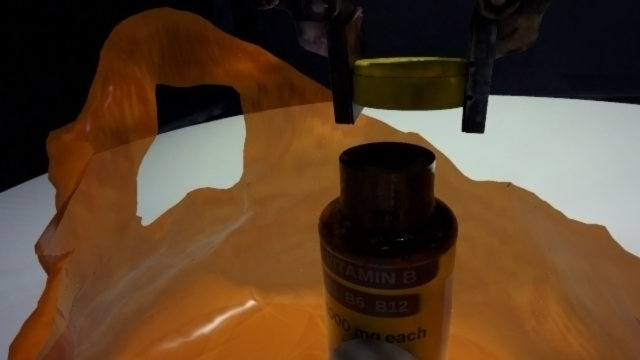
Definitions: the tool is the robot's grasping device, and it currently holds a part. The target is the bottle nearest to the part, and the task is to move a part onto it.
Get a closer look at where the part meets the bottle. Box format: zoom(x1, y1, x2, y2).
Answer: zoom(270, 0, 520, 250)
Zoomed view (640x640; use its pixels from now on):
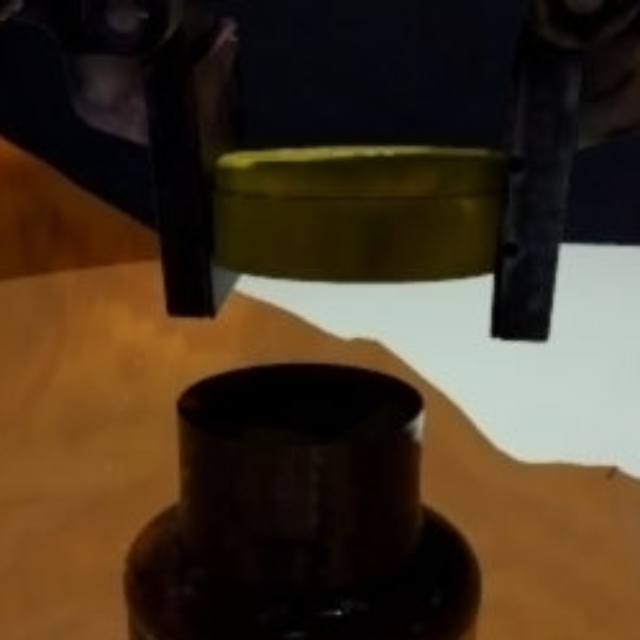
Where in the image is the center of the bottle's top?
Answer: (298,399)
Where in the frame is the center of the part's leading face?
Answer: (356,261)
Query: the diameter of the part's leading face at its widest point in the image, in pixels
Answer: 290
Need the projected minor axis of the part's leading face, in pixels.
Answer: 39
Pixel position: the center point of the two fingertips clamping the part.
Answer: (361,304)
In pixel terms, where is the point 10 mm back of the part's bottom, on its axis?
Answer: (360,188)
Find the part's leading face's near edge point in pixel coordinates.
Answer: (360,283)
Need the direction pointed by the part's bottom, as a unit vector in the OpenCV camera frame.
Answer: [0.02, 0.95, 0.31]
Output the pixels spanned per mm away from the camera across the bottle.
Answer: 2.5
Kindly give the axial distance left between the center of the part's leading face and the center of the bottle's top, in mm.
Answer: 14.9
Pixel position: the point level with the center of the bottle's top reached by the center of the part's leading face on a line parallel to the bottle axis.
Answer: (354,362)
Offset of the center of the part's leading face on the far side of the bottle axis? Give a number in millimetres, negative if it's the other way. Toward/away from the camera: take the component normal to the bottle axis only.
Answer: 16.0
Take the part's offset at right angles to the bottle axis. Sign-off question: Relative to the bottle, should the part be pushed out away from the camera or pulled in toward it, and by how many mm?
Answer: In toward the camera, 16.0 mm
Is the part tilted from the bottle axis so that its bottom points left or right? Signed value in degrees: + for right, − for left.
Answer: -1.3
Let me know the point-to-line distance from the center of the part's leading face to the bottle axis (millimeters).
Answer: 17.7
